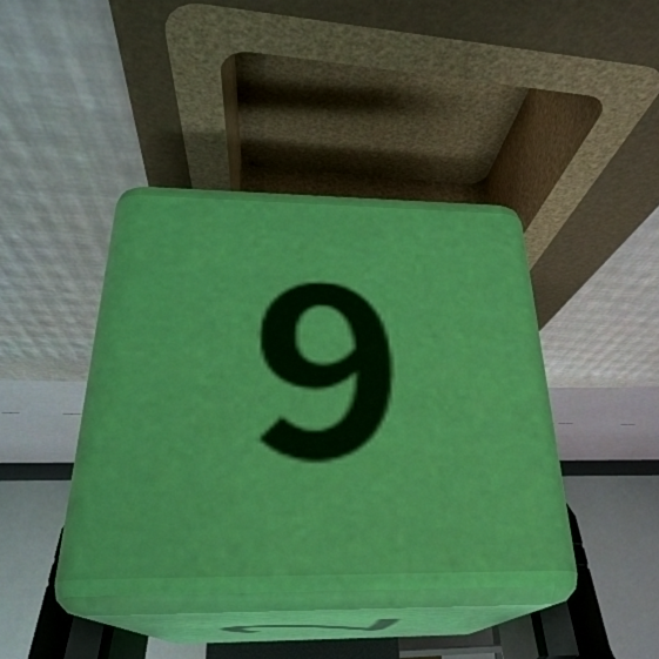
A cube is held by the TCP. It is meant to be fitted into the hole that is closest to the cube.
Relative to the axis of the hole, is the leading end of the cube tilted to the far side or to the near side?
Far side

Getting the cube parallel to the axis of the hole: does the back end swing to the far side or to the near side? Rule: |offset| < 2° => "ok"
Far side

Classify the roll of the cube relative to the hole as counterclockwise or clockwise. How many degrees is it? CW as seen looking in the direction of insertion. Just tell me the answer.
Counterclockwise, 4.3°

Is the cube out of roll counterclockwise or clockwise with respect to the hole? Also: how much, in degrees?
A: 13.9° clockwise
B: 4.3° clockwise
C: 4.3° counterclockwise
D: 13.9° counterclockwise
C

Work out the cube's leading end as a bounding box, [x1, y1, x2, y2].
[120, 180, 527, 361]

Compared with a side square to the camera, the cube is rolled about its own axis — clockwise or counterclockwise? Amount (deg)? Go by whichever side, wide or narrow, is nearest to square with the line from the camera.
Clockwise, 1.9°

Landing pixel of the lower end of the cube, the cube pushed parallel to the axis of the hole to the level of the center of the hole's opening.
(322, 194)

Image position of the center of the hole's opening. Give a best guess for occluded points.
(392, 193)

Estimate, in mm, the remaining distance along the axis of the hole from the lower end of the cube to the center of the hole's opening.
26.4 mm

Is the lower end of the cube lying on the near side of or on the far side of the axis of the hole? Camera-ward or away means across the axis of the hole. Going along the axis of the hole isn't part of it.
Near side

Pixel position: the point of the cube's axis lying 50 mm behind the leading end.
(325, 512)

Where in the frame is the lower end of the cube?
(324, 291)
